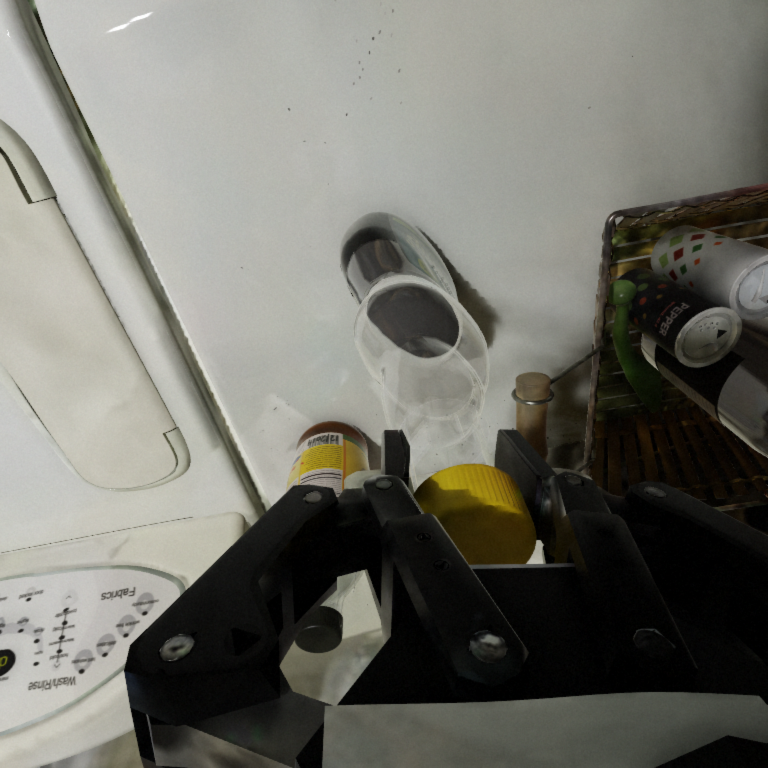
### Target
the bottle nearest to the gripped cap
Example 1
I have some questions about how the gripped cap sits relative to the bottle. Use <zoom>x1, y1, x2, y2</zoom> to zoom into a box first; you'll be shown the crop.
<zoom>370, 410, 550, 590</zoom>
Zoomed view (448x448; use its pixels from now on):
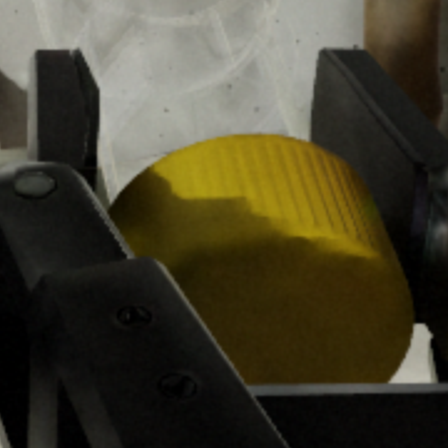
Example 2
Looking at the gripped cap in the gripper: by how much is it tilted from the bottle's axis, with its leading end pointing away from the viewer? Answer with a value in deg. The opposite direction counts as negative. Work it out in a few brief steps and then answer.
If it were straight, the gripped cap would be seen about 47° from end-on
It's seen about 46° from end-on
Its rear end leans 47 - 46 = 1° toward the viewer, so its leading end points away from the viewer
Final answer: 1
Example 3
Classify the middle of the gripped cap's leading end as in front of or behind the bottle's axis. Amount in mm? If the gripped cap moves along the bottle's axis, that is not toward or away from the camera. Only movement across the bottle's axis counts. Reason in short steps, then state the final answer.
Leading end at x=236, y=241, bottle at x=205, y=156
Gap along the axis ≈ 11.2 mm
Pushed straight on, it lands at x=218, y=179
Its miss has a component of 25.4 px away from the viewer
Scale that way ≈ 5.67 px/mm
Offset = 25.4 / 5.67 = 4.5 mm
Final answer: behind, 4.5 mm
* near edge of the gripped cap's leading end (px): x=207, y=137
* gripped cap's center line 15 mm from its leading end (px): x=263, y=338
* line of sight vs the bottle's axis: 43 deg
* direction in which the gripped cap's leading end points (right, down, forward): [-0.05, -0.49, 0.87]
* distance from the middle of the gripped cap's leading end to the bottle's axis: 4.6 mm
